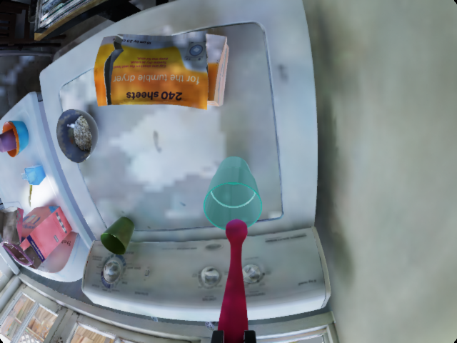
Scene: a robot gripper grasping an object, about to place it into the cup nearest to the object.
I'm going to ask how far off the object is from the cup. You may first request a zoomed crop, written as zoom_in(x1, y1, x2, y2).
zoom_in(190, 140, 350, 300)
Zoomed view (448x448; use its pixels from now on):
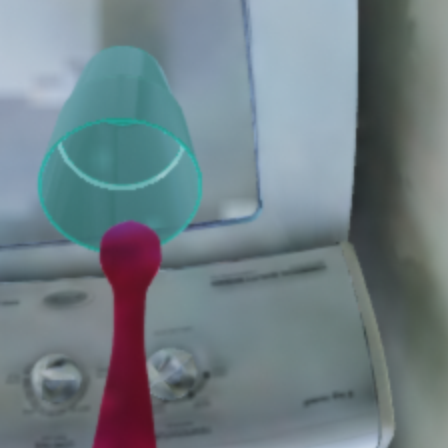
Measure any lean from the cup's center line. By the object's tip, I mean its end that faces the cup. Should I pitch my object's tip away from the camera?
No.
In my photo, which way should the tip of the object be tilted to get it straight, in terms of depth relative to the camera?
Toward the camera
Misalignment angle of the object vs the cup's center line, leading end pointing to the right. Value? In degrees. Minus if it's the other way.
0.9
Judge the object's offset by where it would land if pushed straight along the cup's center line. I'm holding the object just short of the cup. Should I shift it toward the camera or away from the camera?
I should shift it away from the camera.
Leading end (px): (131, 222)
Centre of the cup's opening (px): (120, 192)
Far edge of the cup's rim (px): (119, 252)
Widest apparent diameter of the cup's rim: 158 px
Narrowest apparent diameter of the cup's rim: 130 px
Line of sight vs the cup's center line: 34.4°
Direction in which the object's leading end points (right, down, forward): [0.05, -0.32, 0.95]
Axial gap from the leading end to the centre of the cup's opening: 43.2 mm
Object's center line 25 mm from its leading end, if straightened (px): (131, 260)
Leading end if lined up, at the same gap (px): (118, 245)
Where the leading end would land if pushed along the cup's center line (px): (131, 170)
